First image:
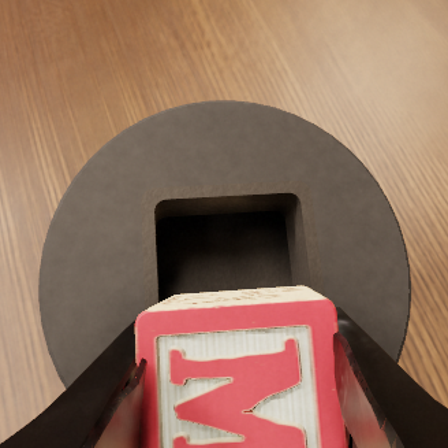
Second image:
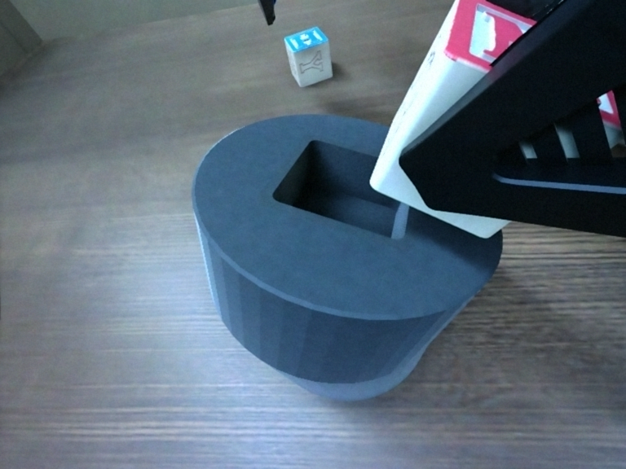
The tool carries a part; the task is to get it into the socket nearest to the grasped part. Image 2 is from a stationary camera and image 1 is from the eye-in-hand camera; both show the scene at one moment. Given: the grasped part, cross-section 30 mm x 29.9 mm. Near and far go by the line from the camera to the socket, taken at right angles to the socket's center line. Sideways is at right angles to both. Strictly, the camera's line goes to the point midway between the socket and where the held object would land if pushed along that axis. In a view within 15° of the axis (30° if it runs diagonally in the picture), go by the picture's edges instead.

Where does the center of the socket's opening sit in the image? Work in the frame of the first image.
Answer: [234, 269]
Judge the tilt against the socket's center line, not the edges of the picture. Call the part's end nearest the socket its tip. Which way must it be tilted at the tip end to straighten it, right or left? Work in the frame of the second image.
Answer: right
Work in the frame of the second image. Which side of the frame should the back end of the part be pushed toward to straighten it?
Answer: Left
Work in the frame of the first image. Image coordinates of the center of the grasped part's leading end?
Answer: [244, 366]
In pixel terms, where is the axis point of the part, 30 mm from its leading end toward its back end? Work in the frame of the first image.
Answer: [241, 409]
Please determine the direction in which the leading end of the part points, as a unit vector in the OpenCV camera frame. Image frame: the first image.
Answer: [0.00, 0.15, 0.99]
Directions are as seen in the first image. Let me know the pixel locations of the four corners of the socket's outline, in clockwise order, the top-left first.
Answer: [153, 200], [299, 192], [318, 342], [160, 358]
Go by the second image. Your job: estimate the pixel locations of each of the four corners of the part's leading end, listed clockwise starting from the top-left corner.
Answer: [394, 117], [492, 160], [489, 242], [366, 188]
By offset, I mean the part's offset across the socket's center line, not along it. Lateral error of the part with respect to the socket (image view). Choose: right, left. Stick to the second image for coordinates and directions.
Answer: Right
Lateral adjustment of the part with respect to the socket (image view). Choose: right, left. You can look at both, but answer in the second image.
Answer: Left
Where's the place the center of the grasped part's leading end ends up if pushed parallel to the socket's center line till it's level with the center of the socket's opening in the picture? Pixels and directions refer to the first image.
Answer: [237, 364]
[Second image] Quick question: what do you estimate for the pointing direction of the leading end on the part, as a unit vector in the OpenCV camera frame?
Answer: [-0.21, 0.52, 0.83]
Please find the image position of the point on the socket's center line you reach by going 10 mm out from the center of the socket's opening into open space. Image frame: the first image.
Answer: [240, 263]
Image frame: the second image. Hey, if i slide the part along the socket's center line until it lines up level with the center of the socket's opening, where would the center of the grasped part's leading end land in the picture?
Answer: [420, 205]
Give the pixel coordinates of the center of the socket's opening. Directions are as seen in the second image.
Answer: [350, 181]
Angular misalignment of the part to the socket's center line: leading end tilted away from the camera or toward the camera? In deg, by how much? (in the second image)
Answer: away, 9.2°
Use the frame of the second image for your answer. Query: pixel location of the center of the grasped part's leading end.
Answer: [436, 172]
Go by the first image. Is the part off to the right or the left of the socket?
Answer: It's off to the right.
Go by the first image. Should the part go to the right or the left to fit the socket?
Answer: It should go to the left.
